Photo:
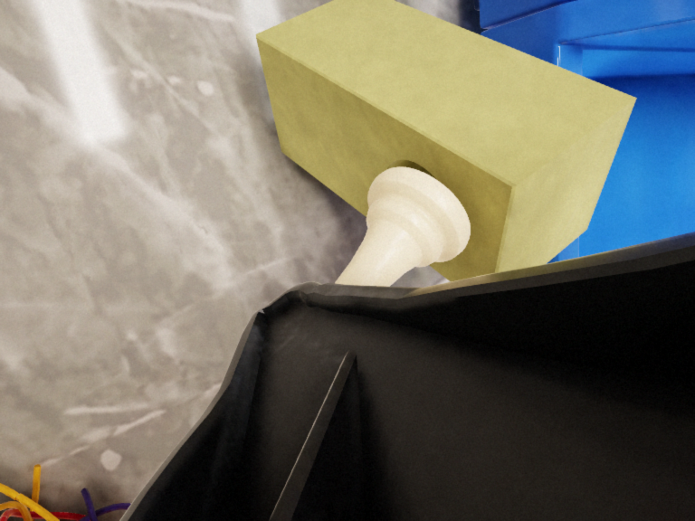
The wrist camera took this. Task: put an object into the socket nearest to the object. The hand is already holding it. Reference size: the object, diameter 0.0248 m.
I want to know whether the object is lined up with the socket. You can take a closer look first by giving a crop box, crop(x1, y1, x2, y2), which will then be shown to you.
crop(270, 0, 590, 320)
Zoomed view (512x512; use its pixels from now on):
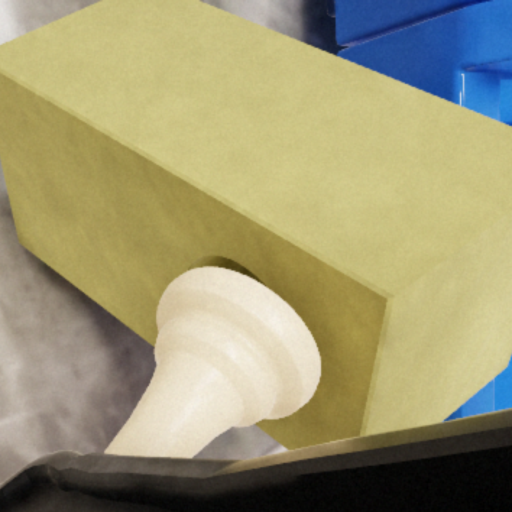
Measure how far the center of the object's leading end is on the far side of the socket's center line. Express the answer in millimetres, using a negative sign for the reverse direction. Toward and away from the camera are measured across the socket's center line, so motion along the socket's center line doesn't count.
-17
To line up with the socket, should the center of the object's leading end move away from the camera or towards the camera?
Away
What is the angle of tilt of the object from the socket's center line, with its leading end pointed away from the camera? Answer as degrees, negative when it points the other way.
2.8
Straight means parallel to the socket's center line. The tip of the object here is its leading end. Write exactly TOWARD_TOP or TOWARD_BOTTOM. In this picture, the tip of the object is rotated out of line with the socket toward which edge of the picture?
TOWARD_TOP
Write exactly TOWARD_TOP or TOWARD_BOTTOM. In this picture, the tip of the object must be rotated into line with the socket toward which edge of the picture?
TOWARD_BOTTOM
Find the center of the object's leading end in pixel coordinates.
(244, 334)
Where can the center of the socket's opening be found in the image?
(240, 332)
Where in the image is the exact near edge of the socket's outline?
(281, 304)
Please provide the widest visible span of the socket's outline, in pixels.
169
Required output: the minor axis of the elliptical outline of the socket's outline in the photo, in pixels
90
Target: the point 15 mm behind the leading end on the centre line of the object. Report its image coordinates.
(183, 409)
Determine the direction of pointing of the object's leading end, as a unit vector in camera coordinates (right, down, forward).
[0.60, -0.69, 0.40]
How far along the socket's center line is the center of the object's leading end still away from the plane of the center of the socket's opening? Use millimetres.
10 mm
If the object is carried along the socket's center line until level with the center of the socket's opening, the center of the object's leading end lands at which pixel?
(294, 300)
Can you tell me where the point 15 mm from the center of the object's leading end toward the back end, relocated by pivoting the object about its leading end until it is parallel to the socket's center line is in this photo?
(163, 390)
